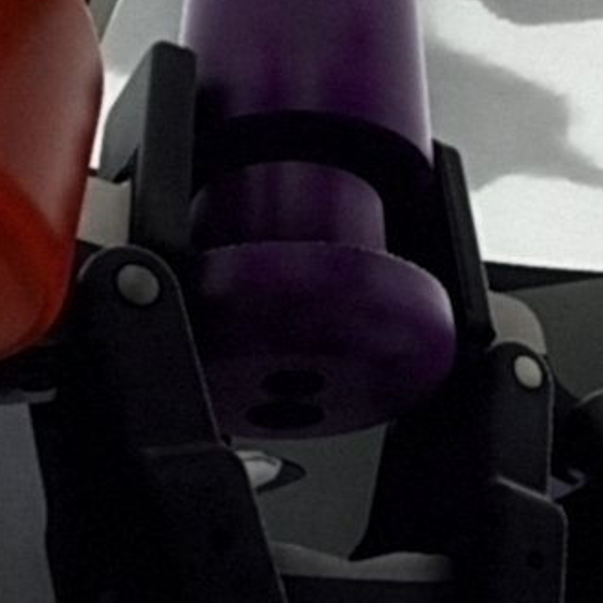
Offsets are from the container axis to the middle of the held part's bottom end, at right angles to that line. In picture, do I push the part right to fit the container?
Yes
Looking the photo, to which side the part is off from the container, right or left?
Left
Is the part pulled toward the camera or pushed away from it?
pulled
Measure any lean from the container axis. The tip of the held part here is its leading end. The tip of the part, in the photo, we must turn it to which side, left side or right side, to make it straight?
right
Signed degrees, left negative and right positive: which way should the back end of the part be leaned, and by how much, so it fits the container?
-2°
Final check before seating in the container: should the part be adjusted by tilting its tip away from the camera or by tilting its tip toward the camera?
It should be adjusted by tilting its tip 3° toward the camera.
